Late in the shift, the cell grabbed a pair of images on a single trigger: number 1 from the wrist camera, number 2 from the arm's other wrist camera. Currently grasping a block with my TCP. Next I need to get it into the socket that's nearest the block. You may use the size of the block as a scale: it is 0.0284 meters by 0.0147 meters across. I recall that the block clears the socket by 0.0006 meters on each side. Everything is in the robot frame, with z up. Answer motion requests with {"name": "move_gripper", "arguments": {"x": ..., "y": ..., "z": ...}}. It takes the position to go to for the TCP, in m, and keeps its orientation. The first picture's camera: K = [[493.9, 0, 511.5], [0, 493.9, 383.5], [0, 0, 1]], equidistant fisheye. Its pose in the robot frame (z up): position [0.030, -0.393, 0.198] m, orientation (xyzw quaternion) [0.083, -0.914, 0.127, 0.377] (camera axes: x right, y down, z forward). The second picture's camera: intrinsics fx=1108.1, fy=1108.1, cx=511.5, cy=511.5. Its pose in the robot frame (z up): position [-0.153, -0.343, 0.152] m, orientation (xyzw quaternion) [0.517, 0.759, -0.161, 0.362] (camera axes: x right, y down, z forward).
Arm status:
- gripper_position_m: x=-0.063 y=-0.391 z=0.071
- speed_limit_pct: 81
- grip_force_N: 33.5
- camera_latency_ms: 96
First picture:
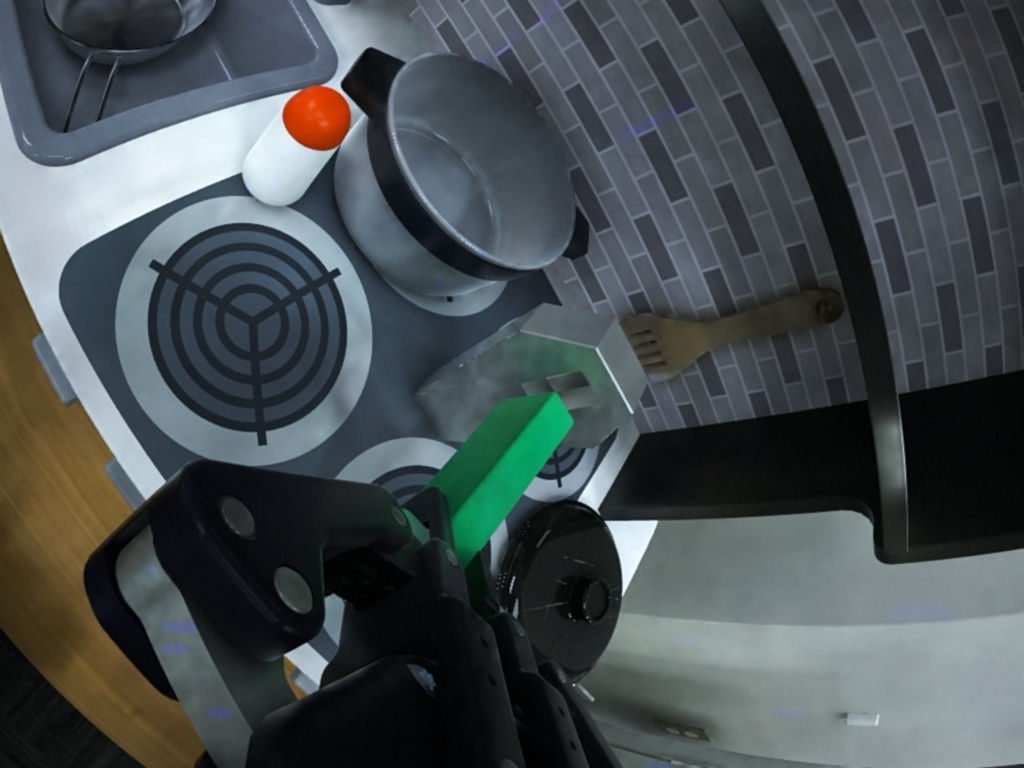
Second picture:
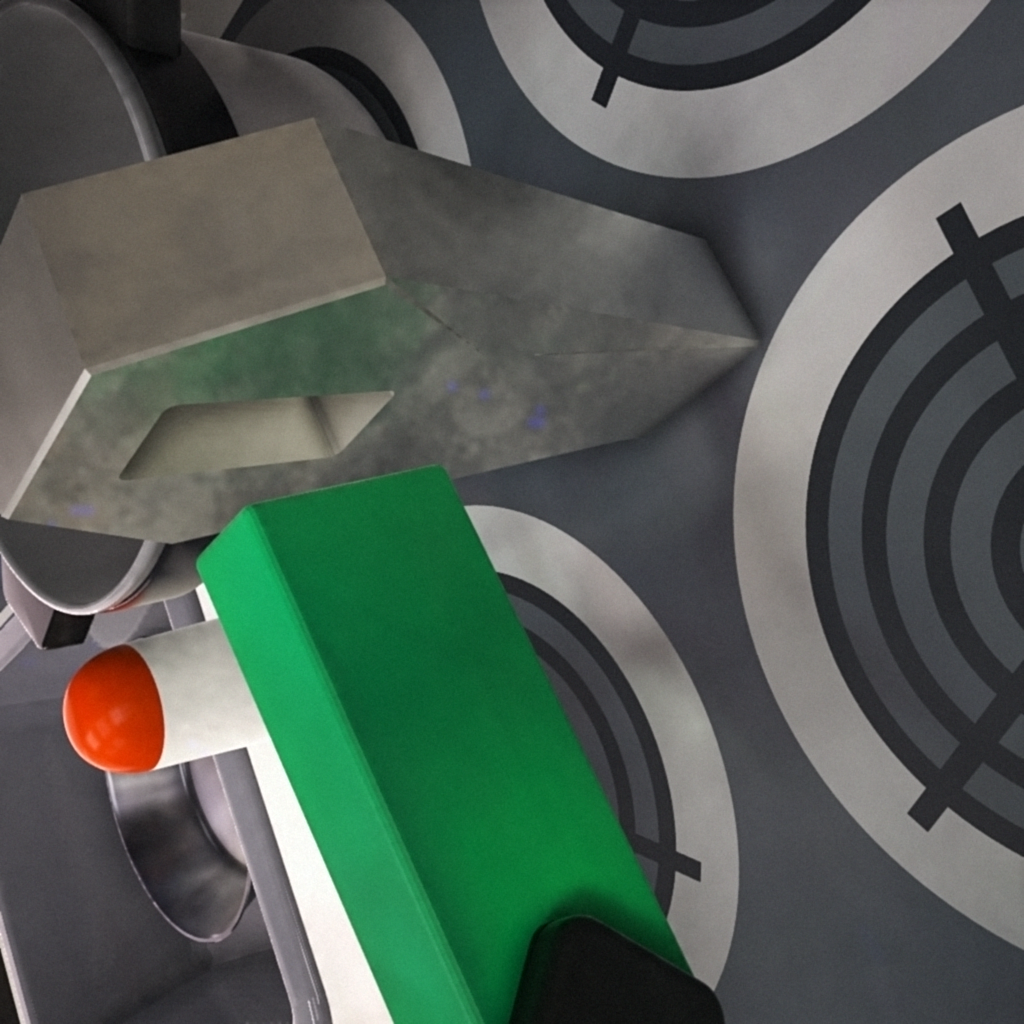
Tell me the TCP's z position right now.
0.071
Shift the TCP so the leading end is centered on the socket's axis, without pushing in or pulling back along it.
{"name": "move_gripper", "arguments": {"x": -0.064, "y": -0.390, "z": 0.076}}
